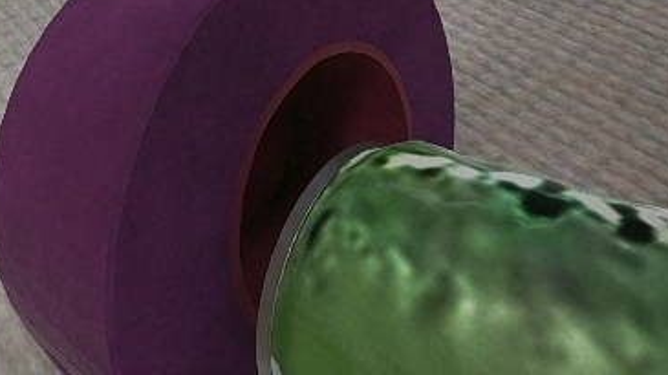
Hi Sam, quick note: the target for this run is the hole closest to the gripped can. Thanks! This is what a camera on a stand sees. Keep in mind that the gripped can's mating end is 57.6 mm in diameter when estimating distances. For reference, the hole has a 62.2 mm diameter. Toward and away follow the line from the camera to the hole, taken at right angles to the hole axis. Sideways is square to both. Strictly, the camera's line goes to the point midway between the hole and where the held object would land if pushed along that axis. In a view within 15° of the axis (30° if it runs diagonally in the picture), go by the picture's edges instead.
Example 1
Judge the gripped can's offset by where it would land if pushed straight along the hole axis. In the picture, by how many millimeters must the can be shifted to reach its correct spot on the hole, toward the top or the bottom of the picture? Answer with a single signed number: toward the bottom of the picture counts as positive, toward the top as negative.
-15 mm
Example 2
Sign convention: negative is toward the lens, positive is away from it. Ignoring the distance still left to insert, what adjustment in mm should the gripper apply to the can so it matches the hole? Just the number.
7
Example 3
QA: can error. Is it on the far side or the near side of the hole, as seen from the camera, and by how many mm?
Near side, 7 mm
